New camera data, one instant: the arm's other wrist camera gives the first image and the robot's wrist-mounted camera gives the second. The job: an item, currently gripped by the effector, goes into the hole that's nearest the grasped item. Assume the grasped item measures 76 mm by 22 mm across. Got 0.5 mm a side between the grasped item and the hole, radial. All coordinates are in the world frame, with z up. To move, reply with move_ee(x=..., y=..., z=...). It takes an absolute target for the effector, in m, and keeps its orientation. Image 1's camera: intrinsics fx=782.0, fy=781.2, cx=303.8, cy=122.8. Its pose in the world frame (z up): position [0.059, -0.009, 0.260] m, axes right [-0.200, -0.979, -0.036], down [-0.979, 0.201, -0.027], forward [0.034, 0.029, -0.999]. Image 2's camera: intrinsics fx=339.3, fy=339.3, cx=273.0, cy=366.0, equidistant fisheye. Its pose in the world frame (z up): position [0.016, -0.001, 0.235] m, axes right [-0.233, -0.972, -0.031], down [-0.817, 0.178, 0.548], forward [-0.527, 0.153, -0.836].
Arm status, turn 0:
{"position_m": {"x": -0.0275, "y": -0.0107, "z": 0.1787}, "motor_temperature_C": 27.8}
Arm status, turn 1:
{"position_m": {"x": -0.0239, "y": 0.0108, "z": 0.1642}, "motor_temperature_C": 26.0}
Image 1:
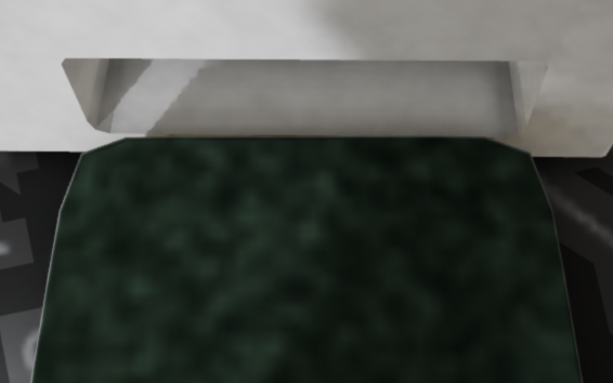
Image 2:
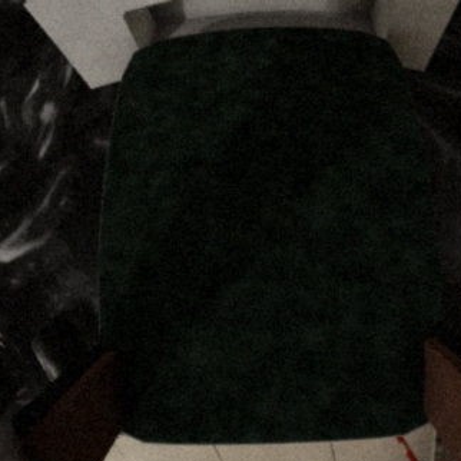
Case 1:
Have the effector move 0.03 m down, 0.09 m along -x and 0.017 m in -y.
move_ee(x=-0.1139, y=-0.0062, z=0.1342)
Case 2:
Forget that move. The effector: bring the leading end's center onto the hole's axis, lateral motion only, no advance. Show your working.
Now at {"x": -0.0239, "y": 0.0108, "z": 0.1642}
Move by {"x": 0.0038, "y": -0.0005, "z": 0.0066}
x: -0.0239 + 0.0038 = -0.0201
y: 0.0108 - 0.0005 = 0.0103
z: 0.1642 + 0.0066 = 0.1708
Answer: move_ee(x=-0.0201, y=0.0103, z=0.1708)
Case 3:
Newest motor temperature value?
26.0 C
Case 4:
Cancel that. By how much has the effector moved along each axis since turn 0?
{"x": 0.0036, "y": 0.0215, "z": -0.0145}
